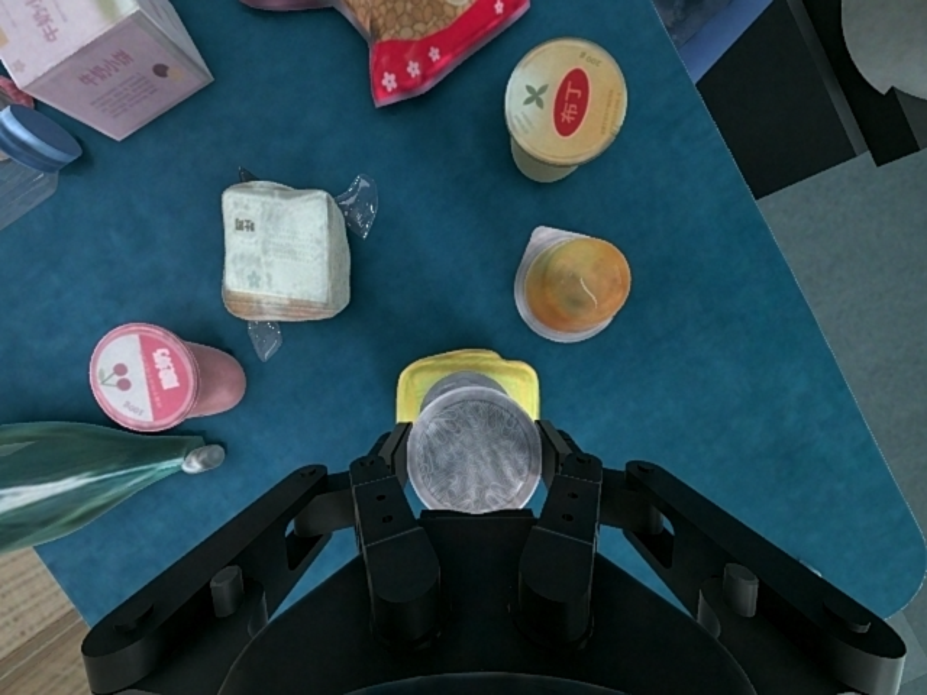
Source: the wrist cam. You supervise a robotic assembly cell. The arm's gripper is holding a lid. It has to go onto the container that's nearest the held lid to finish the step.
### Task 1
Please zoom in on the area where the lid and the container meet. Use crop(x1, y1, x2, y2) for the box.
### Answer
crop(390, 320, 650, 580)
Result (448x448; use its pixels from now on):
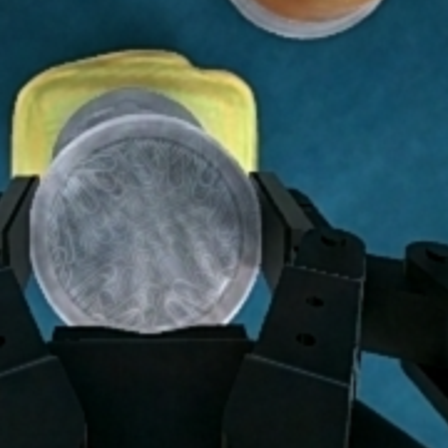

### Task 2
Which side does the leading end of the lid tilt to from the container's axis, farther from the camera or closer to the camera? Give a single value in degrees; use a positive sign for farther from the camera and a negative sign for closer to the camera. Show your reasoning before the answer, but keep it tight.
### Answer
If it were straight, the lid would be seen about 24° from end-on
It's seen about 15° from end-on
Its back end leans 24 - 15 = 9° closer to the camera, so its leading end points farther from the camera
So: 9

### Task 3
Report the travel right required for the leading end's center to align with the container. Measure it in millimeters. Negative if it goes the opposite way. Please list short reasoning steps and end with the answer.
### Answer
Leading end at (144, 224), container at (132, 178)
Gap along the axis ≈ 39.5 mm
Pushed straight on, it lands at (143, 177)
Its miss has a component of 11.2 px right
Scale that way ≈ 2.78 px/mm
Offset = 11.2 / 2.78 = 4.0 mm
So: -4.0

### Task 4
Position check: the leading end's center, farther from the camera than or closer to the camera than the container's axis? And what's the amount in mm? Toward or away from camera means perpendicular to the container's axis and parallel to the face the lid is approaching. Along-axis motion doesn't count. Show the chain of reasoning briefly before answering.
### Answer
Leading end at (144, 224), container at (132, 178)
Gap along the axis ≈ 39.5 mm
Pushed straight on, it lands at (143, 177)
Its miss has a component of 1.2 px closer to the camera
Scale that way ≈ 2.71 px/mm
Offset = 1.2 / 2.71 = 0.4 mm
So: 0.4 mm closer
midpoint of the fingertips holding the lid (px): (144, 207)
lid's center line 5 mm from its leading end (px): (145, 229)
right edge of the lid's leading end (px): (255, 226)
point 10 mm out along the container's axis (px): (132, 188)
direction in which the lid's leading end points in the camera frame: [0.02, 0.07, 1.00]
